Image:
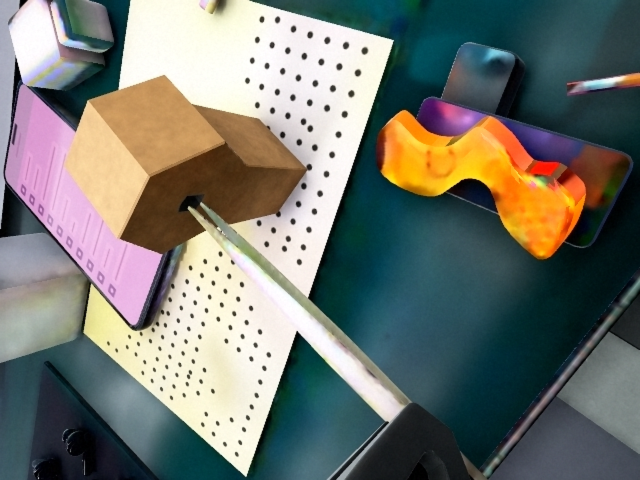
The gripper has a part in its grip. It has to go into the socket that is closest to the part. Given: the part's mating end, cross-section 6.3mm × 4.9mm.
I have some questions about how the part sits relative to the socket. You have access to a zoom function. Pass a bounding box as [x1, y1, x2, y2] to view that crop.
[160, 160, 280, 280]
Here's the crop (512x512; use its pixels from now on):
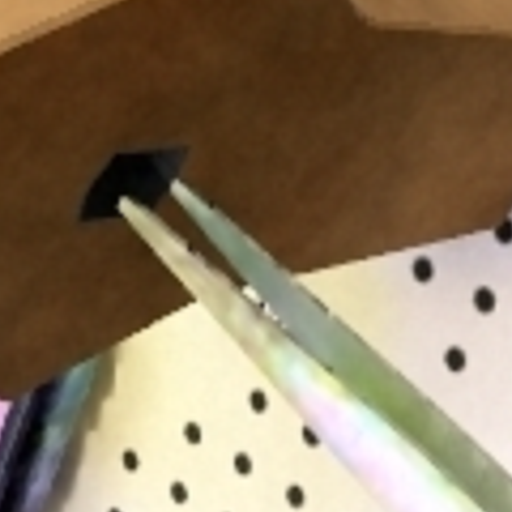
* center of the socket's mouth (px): (132, 184)
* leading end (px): (149, 191)
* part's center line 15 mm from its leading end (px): (285, 330)
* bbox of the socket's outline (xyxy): [78, 148, 186, 221]
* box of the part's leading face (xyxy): [114, 174, 182, 208]
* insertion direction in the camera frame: [-0.64, -0.71, 0.29]
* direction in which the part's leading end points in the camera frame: [-0.71, -0.69, 0.17]
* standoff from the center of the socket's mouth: 1 mm
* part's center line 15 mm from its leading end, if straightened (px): (267, 334)
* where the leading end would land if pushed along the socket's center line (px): (137, 177)
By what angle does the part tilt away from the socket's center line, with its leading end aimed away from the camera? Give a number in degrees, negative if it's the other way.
-6.5
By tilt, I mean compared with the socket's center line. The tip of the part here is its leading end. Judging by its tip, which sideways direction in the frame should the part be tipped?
Right
